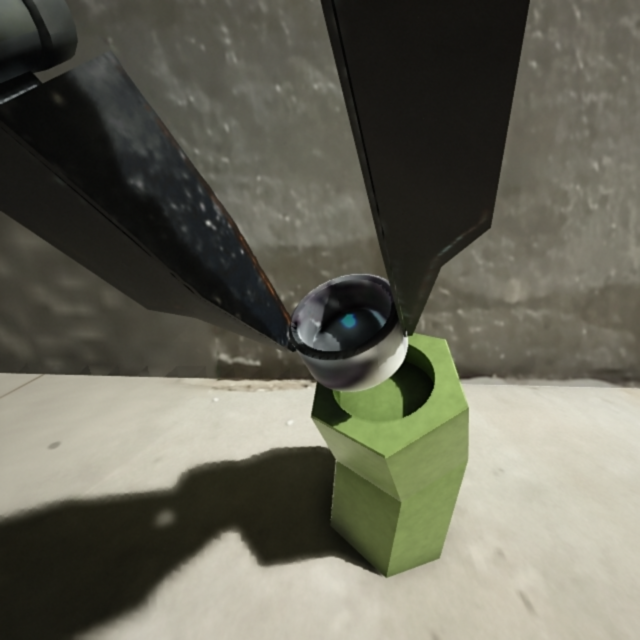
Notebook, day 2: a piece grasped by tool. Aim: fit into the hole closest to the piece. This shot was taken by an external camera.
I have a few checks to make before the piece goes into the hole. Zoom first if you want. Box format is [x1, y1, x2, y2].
[220, 240, 480, 500]
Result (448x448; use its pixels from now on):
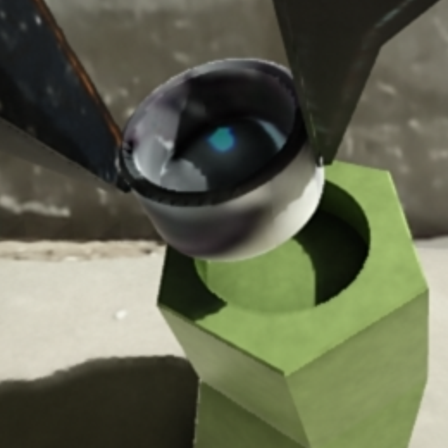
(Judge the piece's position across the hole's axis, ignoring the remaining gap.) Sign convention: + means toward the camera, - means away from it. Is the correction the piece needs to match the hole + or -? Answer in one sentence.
The correction is +.
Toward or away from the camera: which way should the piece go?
Toward the camera
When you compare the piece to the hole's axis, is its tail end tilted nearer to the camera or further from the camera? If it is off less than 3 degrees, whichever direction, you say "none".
nearer
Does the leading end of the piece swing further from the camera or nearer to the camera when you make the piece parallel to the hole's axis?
nearer
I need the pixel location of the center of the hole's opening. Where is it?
(276, 233)
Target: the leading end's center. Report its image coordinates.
(233, 185)
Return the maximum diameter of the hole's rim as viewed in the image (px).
178
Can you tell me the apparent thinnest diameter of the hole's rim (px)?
139
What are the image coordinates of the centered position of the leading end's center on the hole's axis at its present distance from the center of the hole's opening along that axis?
(264, 191)
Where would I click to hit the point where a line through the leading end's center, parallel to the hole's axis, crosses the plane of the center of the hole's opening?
(247, 226)
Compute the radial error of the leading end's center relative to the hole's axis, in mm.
6
